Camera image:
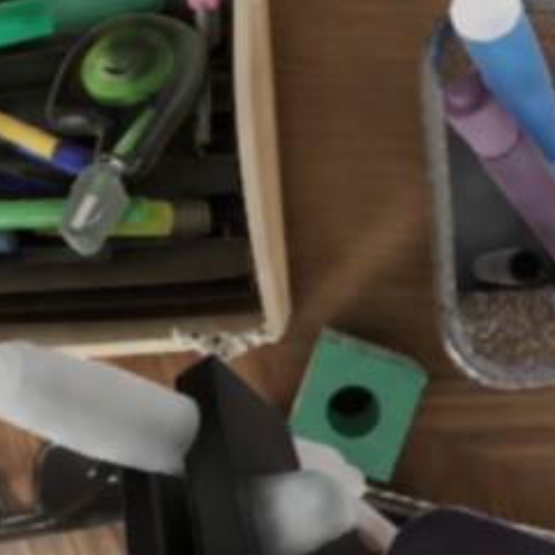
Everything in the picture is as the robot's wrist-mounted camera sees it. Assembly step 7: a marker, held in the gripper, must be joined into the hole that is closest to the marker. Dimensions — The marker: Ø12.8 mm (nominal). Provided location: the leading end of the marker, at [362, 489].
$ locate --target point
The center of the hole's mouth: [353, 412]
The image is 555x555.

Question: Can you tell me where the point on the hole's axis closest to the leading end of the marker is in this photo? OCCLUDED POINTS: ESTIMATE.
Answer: [365, 468]

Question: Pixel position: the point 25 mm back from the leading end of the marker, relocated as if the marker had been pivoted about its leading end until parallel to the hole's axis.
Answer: [369, 523]

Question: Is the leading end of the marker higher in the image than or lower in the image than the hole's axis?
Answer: lower

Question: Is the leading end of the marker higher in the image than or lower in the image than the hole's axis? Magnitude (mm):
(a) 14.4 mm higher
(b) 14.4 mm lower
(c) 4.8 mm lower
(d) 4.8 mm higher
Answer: c

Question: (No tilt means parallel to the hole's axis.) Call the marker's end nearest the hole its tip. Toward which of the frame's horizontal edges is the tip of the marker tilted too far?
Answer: Toward the bottom edge

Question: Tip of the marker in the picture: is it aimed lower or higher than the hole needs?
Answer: lower

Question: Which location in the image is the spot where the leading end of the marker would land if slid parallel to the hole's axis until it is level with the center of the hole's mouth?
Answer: [351, 426]

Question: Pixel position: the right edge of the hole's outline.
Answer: [380, 411]

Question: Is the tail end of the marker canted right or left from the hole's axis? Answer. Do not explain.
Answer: left

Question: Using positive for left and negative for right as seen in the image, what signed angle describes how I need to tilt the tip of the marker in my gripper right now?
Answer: 23°

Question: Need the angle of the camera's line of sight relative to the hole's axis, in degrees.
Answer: 10
